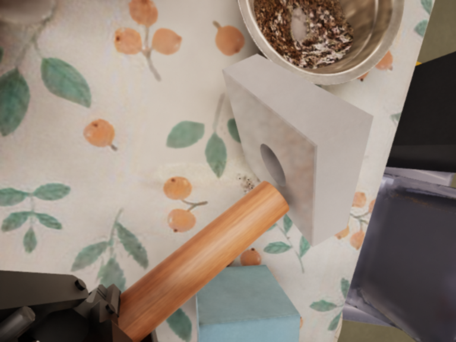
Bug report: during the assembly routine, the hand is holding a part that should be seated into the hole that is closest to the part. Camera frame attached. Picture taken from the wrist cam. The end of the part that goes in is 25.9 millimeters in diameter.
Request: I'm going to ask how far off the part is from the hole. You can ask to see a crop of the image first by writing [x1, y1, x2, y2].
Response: [160, 90, 360, 290]
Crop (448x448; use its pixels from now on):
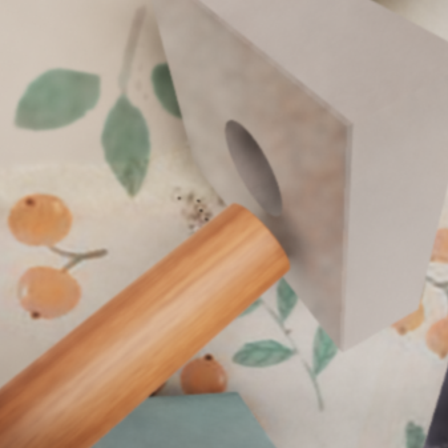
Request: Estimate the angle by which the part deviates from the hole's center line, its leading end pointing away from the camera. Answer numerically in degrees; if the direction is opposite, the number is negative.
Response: 0
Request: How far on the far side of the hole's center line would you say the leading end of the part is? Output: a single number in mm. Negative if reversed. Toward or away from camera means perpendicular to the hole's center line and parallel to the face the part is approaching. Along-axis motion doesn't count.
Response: 7
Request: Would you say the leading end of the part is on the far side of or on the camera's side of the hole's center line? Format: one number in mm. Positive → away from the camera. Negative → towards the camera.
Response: 7
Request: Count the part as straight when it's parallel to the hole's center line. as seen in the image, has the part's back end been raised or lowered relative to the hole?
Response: it's been lowered.
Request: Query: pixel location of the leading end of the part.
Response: (260, 236)
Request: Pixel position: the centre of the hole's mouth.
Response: (252, 168)
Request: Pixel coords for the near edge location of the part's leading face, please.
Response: (272, 232)
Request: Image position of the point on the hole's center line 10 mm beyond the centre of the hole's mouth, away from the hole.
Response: (221, 184)
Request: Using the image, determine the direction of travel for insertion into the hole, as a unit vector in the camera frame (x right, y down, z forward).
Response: [0.89, -0.45, 0.12]
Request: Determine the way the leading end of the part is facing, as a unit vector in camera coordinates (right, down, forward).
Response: [0.78, -0.61, 0.15]
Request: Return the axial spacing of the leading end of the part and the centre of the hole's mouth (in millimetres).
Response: 5
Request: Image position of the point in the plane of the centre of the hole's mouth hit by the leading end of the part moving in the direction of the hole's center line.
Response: (276, 227)
